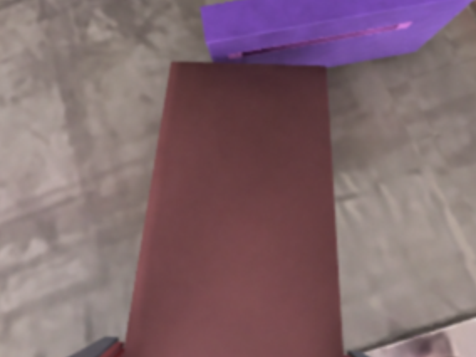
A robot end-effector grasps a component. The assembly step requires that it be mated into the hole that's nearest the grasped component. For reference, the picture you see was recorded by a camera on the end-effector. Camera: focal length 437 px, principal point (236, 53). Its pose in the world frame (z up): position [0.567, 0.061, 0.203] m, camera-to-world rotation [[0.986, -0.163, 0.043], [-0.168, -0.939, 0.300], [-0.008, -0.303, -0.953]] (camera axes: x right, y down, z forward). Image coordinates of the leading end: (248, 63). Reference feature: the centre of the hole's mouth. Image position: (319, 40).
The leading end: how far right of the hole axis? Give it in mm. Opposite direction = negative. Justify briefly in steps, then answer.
Leading end at (248, 63), hole at (319, 40)
Gap along the axis ≈ 6.7 mm
Pushed straight in, it lands at (245, 48)
Its miss has a component of 73.7 px left
Scale that way ≈ 2.23 px/mm
Offset = 73.7 / 2.23 = 33.0 mm
Answer: -33.0

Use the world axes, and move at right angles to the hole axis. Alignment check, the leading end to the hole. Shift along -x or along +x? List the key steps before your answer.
Move right ≈ 33.1 mm, along [0.99, 0.00, 0.16]
Move farther from the camera ≈ 11.6 mm, along [0.16, 0.00, -0.99]
x: 33.1 × 0.99 + 11.6 × 0.16 = 34.6 mm
Answer: +x

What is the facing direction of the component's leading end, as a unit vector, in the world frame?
[0.22, 0.94, -0.25]

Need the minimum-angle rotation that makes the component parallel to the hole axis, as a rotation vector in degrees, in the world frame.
[15, 0, 13]

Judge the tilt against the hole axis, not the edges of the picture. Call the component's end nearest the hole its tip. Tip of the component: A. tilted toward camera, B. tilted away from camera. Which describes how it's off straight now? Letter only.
B

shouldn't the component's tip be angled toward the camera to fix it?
yes

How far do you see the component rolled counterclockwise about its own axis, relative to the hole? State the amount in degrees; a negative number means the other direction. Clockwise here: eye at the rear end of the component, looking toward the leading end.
-3

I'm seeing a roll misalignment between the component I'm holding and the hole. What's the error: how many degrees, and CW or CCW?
3° CW

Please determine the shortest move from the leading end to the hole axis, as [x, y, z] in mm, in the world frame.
[34.5, 0.0, -6.2]

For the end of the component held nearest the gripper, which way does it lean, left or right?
left

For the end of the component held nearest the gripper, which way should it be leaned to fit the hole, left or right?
right

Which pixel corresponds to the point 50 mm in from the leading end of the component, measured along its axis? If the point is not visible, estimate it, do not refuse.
(242, 176)

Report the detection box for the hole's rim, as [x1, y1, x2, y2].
[241, 24, 399, 56]

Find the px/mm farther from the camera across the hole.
0.7
